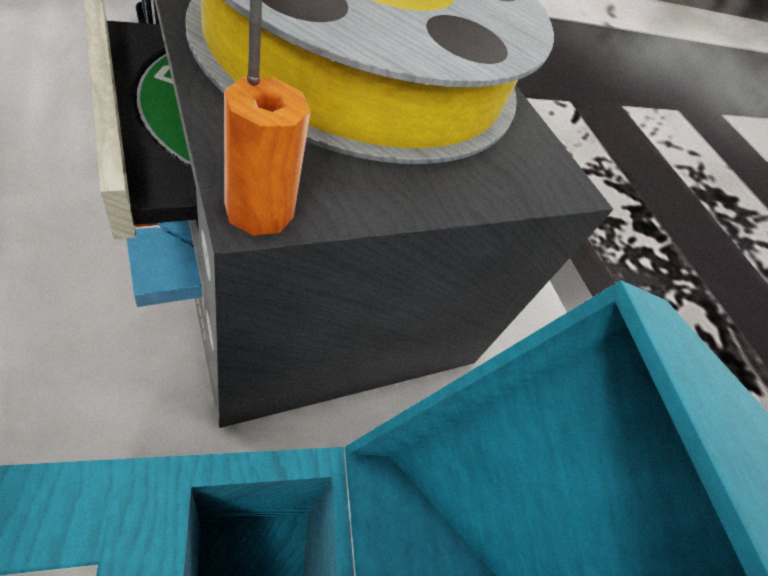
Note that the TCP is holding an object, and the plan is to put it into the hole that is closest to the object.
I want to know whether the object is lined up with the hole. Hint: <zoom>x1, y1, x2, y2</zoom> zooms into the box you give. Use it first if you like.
<zoom>160, 0, 330, 170</zoom>
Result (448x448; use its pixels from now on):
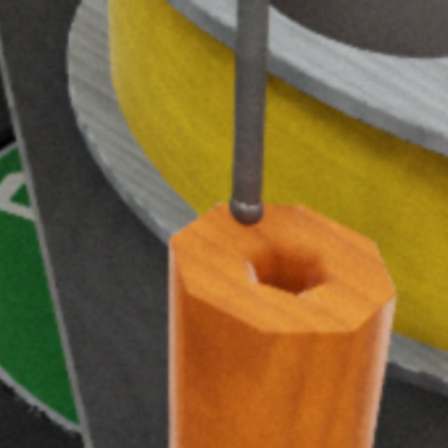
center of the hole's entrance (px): (285, 264)
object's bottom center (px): (246, 224)
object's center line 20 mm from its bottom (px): (252, 18)
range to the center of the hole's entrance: 14.7 cm
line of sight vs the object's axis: 65.3 deg
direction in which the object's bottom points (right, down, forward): [-0.22, 0.68, 0.70]
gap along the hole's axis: 1.2 mm
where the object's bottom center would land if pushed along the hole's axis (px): (245, 234)
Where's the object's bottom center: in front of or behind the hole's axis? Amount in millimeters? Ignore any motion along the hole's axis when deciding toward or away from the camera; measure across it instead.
behind, 4.1 mm
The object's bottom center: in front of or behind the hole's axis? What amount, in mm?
behind, 4.1 mm
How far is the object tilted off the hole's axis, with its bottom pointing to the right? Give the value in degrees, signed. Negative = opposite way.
1.2
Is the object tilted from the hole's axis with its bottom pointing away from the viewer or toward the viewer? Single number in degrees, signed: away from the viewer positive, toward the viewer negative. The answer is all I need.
-8.2
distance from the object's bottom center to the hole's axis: 5.9 mm
